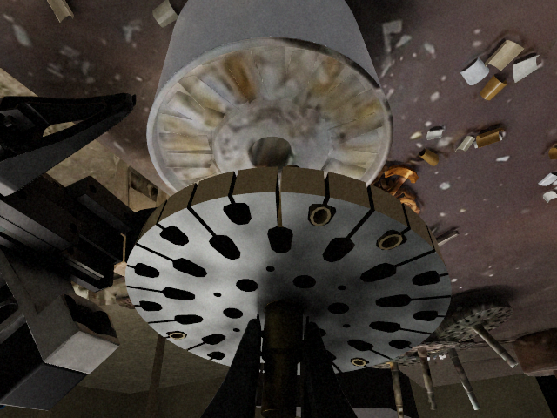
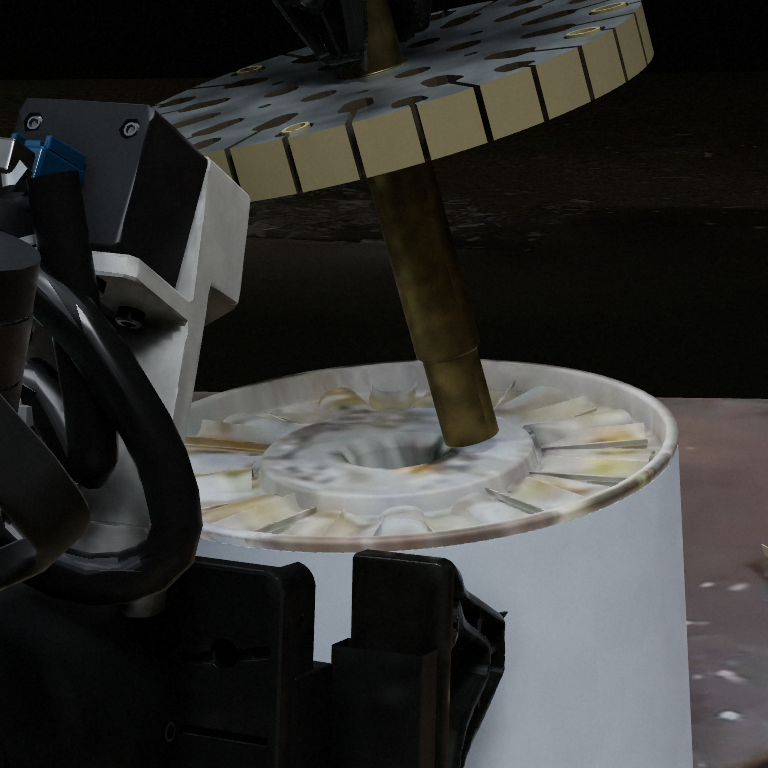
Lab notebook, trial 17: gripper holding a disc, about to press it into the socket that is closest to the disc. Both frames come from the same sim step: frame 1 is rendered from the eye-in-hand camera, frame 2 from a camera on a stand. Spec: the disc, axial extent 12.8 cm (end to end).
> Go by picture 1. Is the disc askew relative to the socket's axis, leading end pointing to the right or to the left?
right

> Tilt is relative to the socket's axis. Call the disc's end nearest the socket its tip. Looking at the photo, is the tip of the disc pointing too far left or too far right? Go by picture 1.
It's pointing too far right.

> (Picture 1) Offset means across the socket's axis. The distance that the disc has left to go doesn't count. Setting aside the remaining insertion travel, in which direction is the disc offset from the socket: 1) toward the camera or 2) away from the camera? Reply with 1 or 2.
2

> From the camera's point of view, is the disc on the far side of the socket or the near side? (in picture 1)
The far side

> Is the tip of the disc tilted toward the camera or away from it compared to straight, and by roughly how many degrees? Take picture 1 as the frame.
Away from the camera, 9°

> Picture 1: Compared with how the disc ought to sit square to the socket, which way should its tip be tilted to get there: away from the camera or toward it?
Toward it

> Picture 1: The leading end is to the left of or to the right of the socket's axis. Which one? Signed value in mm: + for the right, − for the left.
11

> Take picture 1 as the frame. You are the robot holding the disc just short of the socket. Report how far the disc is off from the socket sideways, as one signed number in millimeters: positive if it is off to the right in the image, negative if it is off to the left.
+11 mm
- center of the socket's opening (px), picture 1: [271, 154]
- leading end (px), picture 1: [292, 173]
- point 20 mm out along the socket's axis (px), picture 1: [273, 181]
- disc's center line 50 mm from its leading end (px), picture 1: [288, 236]
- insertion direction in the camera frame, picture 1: [-0.05, -0.79, 0.61]
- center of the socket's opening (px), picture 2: [396, 449]
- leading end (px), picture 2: [472, 437]
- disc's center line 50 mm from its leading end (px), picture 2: [417, 235]
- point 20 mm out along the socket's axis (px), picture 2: [390, 368]
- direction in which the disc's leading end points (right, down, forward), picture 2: [0.26, 0.93, 0.25]
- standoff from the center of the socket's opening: 2 mm
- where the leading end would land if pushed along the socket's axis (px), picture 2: [472, 446]
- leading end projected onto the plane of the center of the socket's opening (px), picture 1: [291, 170]

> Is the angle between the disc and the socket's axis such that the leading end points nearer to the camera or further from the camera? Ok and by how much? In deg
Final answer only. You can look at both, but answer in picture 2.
nearer, 2°

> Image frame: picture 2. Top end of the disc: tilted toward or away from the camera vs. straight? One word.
away

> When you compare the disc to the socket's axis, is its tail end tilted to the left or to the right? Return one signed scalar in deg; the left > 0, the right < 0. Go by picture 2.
11

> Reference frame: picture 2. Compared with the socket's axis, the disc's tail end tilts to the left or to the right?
left
